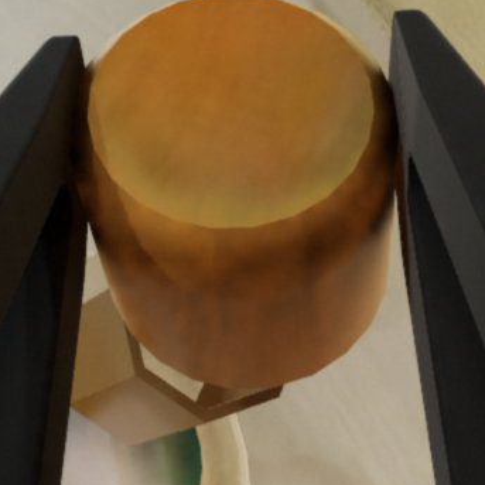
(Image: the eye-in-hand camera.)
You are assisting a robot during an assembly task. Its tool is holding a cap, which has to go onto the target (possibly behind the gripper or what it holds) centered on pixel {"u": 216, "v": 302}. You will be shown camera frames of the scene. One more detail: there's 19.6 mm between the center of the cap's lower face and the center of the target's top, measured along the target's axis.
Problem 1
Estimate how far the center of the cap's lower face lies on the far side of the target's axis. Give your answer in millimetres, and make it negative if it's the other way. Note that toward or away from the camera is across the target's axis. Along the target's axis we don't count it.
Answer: -3.5
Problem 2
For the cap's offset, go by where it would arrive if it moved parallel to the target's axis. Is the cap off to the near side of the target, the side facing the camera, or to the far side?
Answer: near
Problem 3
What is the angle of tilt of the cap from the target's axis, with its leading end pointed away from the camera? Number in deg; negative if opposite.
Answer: 18
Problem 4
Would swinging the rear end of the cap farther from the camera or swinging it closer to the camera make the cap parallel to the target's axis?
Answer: Farther
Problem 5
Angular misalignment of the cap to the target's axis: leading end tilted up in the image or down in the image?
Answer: Down
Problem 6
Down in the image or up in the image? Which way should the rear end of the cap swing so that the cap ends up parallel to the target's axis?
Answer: Down
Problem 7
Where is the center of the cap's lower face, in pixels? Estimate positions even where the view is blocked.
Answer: (249, 244)
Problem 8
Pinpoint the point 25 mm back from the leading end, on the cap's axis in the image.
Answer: (247, 119)
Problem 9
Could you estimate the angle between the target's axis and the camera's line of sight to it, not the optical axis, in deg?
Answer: 28 deg
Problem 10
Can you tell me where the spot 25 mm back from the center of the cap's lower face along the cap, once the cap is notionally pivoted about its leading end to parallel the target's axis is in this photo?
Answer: (362, 181)
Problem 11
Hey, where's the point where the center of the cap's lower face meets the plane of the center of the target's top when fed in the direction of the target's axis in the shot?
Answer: (180, 281)
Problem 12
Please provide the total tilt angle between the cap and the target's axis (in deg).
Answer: 31 deg
